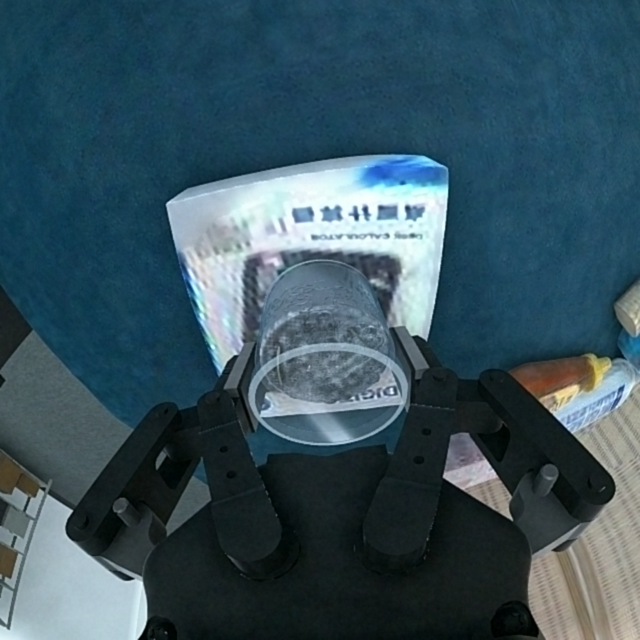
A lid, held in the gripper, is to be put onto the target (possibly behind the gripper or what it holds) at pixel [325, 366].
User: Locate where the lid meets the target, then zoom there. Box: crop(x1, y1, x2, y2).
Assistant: crop(230, 240, 470, 480)
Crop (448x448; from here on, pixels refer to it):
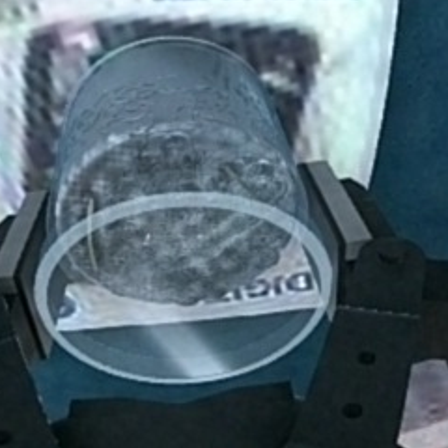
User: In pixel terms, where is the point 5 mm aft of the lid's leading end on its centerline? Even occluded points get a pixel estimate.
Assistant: (184, 300)
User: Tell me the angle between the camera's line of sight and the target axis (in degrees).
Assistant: 44
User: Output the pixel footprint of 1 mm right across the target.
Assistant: 4.6
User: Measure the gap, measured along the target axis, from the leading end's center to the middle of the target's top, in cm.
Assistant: 1.14
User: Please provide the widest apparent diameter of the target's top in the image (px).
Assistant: 265
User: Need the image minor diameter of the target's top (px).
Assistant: 193
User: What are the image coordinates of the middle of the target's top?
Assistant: (178, 235)
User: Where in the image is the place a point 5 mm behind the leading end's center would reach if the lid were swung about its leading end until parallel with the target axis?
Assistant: (184, 299)
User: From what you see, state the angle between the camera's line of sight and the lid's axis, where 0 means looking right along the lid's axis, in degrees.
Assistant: 49
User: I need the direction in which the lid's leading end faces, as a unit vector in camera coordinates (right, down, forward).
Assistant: [-0.03, -0.59, 0.80]
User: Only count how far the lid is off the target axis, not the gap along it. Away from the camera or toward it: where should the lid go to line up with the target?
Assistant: Toward it
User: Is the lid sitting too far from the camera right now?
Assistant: Yes
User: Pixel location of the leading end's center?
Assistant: (183, 281)
